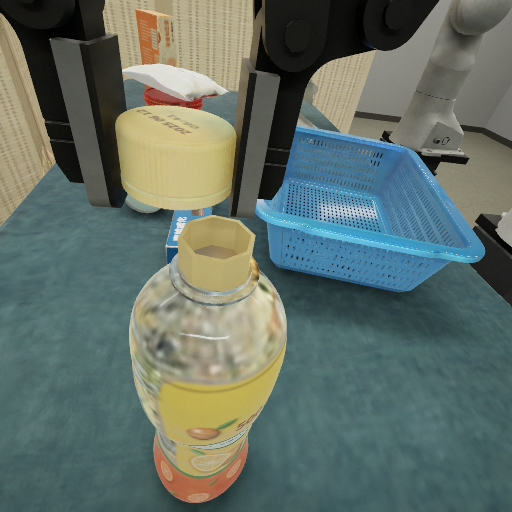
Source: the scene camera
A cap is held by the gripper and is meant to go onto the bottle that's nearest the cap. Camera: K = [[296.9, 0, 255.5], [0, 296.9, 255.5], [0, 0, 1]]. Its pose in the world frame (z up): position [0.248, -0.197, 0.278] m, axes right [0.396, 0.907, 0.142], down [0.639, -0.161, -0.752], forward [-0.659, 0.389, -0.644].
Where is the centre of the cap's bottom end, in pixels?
[179, 182]

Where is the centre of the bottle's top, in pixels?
[218, 236]

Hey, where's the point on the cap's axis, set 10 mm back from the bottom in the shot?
[178, 148]

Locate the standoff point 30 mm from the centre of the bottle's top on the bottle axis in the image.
[224, 145]

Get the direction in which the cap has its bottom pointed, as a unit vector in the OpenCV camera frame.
[-0.15, 0.75, 0.64]

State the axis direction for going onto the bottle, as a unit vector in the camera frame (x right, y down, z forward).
[-0.14, 0.75, 0.64]

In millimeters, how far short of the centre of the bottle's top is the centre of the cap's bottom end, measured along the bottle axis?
17.0 mm

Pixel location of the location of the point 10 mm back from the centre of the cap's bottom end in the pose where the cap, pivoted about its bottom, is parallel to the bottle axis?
[178, 148]

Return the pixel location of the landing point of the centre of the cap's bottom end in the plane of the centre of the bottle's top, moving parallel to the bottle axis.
[180, 229]

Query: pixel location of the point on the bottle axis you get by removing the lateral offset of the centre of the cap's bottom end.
[221, 190]

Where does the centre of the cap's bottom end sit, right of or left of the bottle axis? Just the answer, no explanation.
left

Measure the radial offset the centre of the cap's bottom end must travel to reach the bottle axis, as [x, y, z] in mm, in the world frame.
[6.5, 10.7, 0.0]

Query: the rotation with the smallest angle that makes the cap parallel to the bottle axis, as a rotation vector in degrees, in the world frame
[1, 0, 0]

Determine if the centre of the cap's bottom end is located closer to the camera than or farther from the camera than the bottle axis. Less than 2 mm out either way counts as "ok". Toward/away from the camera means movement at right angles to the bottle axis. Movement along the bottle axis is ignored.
farther

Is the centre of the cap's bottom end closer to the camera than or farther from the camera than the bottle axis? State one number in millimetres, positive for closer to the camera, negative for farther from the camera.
-3.2

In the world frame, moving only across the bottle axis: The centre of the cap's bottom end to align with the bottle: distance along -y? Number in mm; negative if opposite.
-10.7
